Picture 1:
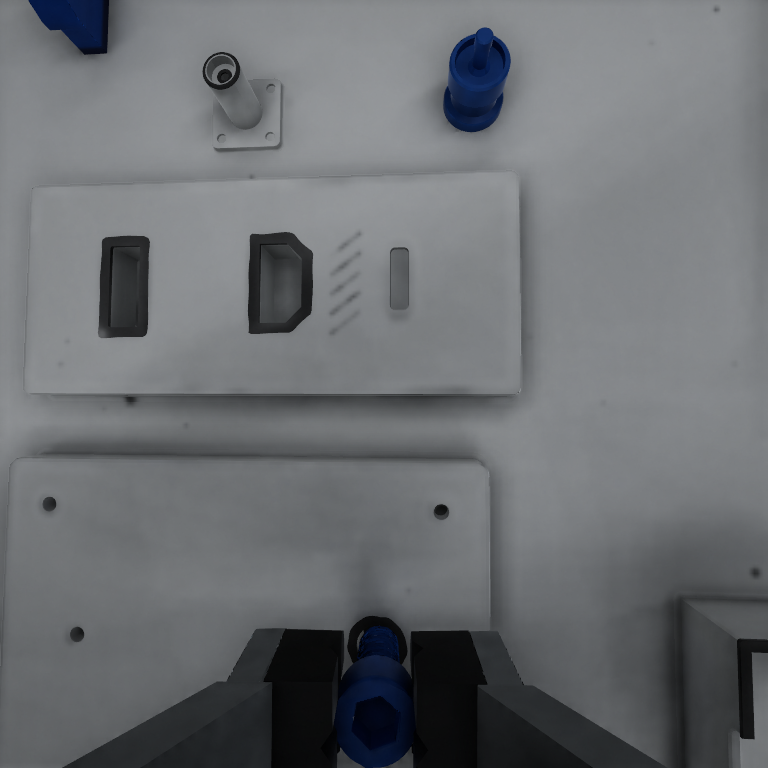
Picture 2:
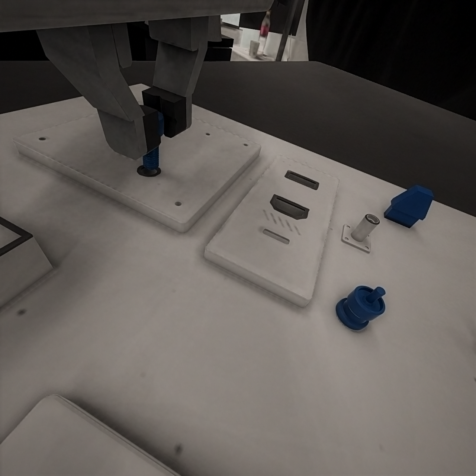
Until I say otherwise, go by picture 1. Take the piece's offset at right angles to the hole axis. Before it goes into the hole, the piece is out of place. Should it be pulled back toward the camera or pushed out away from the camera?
Pushed out

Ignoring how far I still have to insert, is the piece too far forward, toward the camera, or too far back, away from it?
It's too far forward.

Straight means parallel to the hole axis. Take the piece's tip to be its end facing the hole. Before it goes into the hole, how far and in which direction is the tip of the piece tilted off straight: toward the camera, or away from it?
6° away from the camera

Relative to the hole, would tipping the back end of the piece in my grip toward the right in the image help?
No

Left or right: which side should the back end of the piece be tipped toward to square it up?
Left
